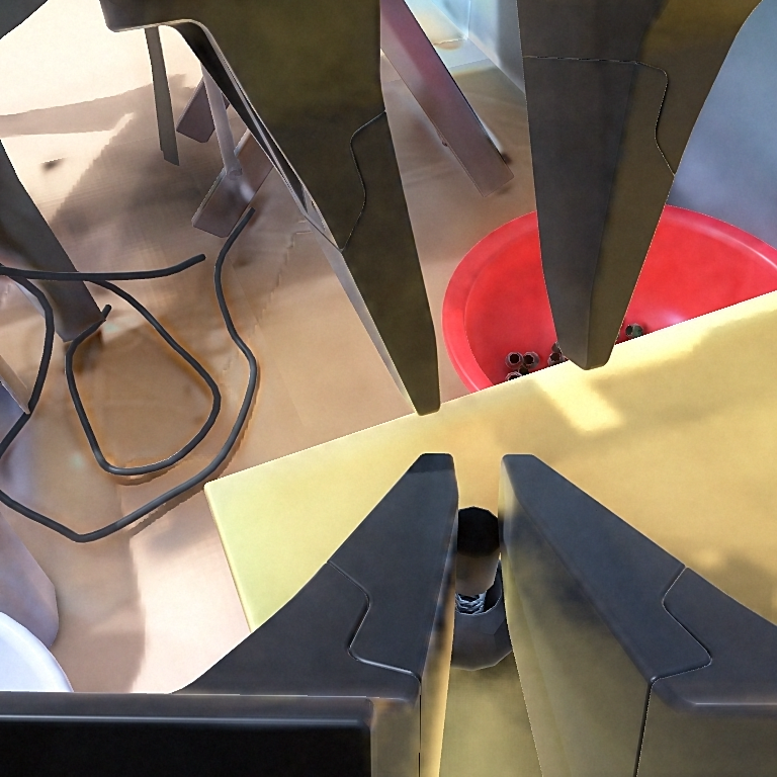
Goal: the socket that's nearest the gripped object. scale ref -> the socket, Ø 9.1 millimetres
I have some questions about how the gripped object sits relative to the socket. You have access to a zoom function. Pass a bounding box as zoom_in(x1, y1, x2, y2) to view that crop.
zoom_in(380, 480, 550, 650)
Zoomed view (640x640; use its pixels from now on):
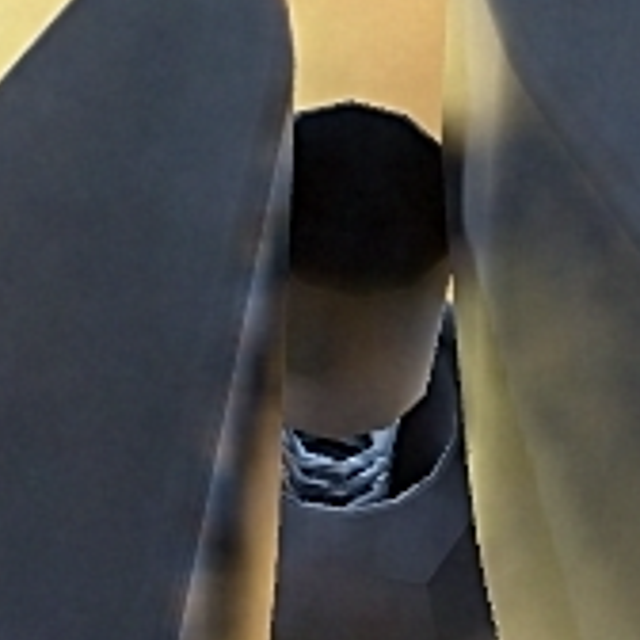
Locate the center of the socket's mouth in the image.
(339, 396)
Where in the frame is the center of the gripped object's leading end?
(332, 349)
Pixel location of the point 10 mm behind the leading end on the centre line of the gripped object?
(350, 226)
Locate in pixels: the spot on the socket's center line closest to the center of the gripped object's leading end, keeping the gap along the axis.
(344, 342)
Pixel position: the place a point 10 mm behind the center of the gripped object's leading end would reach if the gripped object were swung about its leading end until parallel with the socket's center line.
(343, 208)
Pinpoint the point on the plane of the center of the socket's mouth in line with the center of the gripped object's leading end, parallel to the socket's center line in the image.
(328, 404)
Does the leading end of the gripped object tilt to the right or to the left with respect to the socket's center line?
Left
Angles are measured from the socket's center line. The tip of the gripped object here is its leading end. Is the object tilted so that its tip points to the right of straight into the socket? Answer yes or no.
no
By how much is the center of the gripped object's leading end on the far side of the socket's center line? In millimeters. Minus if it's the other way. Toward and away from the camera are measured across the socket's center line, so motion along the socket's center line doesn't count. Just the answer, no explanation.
-0.4
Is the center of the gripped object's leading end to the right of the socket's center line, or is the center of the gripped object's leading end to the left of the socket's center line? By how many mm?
Left, 0.4 mm
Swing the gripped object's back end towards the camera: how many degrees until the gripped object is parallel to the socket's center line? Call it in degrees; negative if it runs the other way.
-4
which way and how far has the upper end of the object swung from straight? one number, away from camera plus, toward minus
-4°
